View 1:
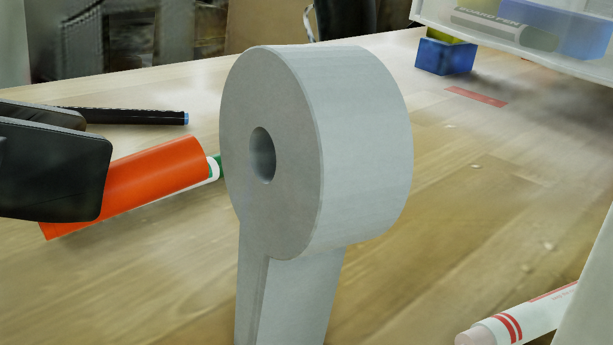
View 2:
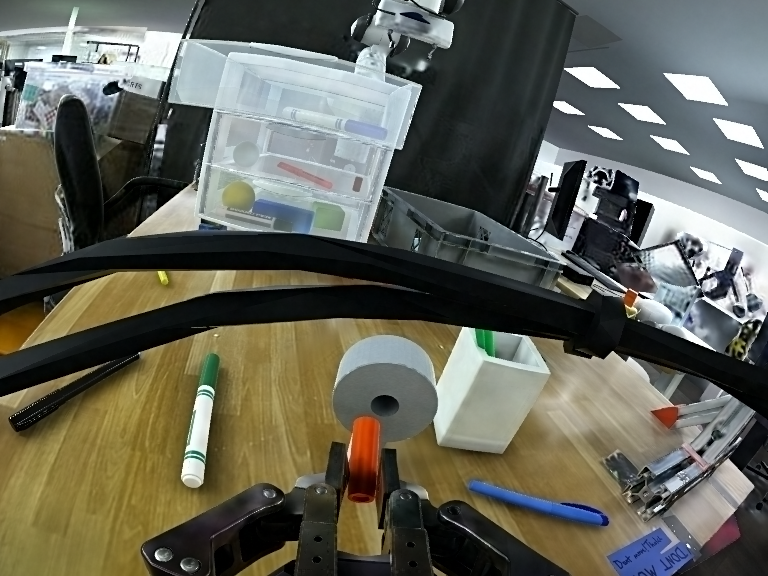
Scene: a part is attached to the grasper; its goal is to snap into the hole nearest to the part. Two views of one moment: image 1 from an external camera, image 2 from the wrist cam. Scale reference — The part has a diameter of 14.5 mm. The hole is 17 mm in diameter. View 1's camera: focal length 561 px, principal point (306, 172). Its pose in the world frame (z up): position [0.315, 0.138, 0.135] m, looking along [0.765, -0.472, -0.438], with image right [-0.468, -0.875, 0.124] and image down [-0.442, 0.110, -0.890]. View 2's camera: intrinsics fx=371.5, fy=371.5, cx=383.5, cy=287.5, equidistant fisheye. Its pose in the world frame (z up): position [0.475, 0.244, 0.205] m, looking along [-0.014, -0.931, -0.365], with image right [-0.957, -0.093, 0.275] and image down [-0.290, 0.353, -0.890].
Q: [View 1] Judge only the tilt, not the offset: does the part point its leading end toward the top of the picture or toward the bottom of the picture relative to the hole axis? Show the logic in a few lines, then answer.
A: Leading end at (197, 156)
20 mm back along its center line: (133, 181)
If it were straight, that would be at (129, 165)
The difference has a component of 16.0 px toward the bottom of the picture
At about 3.6 px/mm, that's 16.0 / 3.6 = 4.4 mm
Its back end leans asin(4.4 / 20) = 13° that way, so its leading end points toward the top of the picture
Answer: Up
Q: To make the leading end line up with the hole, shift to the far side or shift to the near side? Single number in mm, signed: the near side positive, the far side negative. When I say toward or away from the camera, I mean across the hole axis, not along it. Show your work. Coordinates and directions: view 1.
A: View 1: leading end at (197, 156), hole at (262, 155)
View 2: leading end at (366, 423), hole at (384, 406)
Let g be the gap along the axis, d the offset away from view 1's camera, and s the offset downward in view 1
s ≈ -2.1 mm
In view 1 it looks 18.8 mm out along the axis: 0.89 g + 0.46 d = 18.8
In view 2 it looks -9.6 mm across the axis (right is positive): -0.97 d + 0.24 s = -9.6
Solving: g = 16.3 mm, d = 9.4 mm
Answer: 9.4
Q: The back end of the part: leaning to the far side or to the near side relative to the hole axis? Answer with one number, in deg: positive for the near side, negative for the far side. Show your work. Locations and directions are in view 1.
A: If it were straight, the part would be seen about 69° from end-on
It's seen about 73° from end-on
Its back end leans 73 - 69 = 4° to the far side, so its leading end points to the near side
Answer: -4
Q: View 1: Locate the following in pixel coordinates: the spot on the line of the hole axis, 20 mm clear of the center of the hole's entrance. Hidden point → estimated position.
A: (198, 164)
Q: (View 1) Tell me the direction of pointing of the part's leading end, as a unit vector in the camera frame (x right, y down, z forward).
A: [0.82, -0.36, 0.45]
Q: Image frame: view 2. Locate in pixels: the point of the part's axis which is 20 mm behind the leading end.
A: (364, 454)
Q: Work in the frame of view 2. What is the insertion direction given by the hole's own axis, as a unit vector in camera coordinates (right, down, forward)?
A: [0.03, -0.37, 0.93]
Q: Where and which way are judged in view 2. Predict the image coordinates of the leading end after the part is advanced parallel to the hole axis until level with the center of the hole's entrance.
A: (368, 405)
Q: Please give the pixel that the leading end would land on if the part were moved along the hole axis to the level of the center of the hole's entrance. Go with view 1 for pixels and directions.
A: (247, 150)
